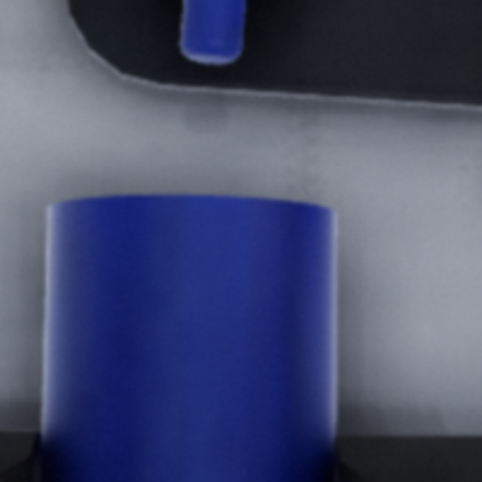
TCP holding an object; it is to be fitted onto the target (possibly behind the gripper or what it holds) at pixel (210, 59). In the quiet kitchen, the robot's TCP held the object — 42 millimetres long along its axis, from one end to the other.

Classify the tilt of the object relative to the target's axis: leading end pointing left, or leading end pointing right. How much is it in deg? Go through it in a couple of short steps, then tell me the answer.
Leading end at (191, 212)
10 mm back along its center line: (189, 373)
If it were straight, that would be at (180, 373)
The difference has a component of 8.5 px right
At about 15.75 px/mm, that's 8.5 / 15.75 = 0.5 mm
Its rear end leans asin(0.5 / 10) = 3° that way, so its leading end points left
Answer: left, 3°
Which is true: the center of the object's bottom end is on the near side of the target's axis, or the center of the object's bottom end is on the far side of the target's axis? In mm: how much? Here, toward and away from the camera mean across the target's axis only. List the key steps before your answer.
Leading end at (191, 212), target at (210, 59)
Gap along the axis ≈ 10.9 mm
Pushed straight on, it lands at (202, 49)
Its miss has a component of 9.1 px to the near side
Scale that way ≈ 2.98 px/mm
Offset = 9.1 / 2.98 = 3.1 mm
Answer: near side, 3.1 mm
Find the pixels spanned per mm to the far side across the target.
2.9
